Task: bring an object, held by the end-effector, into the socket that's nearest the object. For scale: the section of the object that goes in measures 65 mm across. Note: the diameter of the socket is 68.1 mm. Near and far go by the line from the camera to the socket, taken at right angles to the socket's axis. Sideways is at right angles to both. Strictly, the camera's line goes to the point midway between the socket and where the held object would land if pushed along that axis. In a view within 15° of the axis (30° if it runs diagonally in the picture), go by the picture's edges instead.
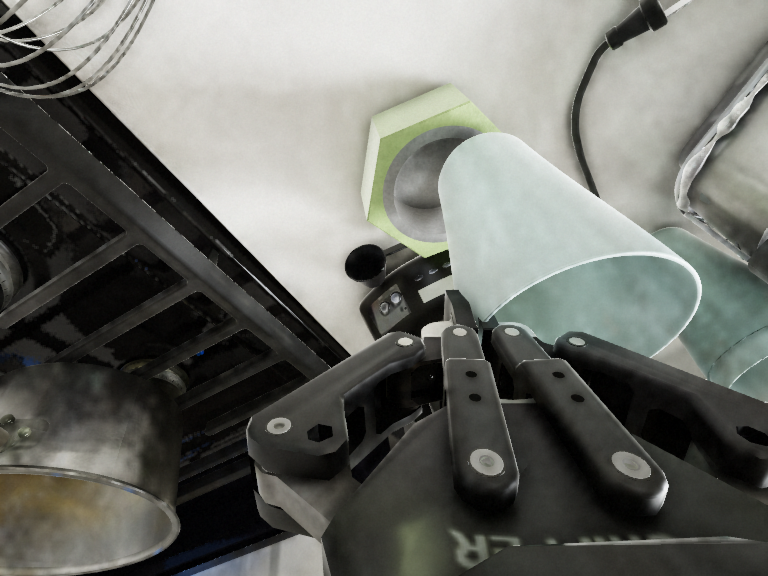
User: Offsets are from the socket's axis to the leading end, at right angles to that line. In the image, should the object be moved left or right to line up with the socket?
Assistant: Left
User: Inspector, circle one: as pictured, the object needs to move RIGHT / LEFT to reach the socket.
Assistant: Left
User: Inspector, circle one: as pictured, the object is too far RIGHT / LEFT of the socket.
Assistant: Right
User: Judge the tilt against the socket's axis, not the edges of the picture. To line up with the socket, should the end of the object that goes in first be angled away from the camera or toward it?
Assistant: away
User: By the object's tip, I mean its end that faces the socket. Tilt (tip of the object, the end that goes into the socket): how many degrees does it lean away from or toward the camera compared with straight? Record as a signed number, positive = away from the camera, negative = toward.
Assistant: -3°
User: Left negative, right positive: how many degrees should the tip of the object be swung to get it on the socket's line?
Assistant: -4°
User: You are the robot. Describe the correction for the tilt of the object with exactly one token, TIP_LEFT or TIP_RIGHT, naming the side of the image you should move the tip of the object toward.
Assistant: TIP_LEFT
